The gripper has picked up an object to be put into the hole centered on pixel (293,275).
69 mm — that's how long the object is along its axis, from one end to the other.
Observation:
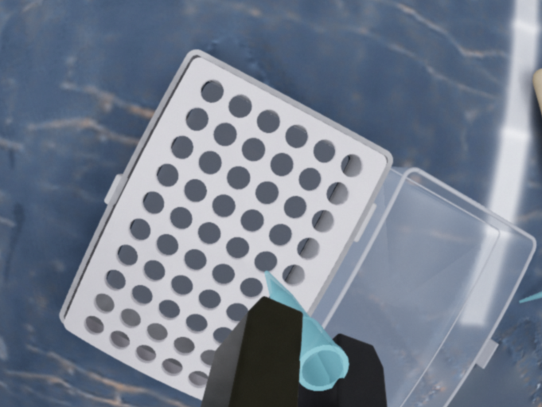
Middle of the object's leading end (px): (266, 272)
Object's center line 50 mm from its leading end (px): (299, 328)
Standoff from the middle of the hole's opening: 1.6 mm
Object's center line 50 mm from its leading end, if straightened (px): (280, 339)
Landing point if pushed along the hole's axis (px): (266, 271)

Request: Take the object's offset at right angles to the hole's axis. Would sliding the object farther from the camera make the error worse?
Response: No

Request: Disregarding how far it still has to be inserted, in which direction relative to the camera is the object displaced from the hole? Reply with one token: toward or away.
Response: toward

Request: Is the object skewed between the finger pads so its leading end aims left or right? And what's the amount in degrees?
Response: 0 degrees

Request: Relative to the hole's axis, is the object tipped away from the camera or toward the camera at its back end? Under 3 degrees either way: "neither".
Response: neither

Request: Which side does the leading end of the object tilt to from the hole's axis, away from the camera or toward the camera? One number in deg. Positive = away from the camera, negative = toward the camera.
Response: 1

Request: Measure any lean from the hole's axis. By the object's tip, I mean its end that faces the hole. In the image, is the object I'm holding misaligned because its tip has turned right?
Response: No
